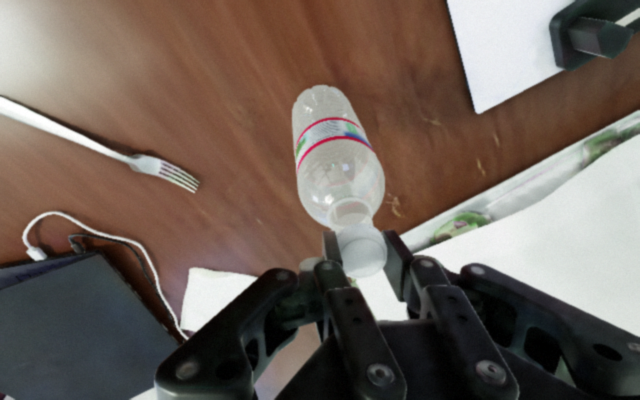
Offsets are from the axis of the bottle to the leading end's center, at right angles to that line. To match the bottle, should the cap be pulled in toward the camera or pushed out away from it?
Pushed out
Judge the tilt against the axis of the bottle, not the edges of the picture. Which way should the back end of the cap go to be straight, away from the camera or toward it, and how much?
Away from the camera, 14 degrees.
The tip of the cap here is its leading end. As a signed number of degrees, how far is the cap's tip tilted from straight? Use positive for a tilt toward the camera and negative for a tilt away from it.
-14°
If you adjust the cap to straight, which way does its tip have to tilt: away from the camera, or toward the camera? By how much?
Toward the camera, 14 degrees
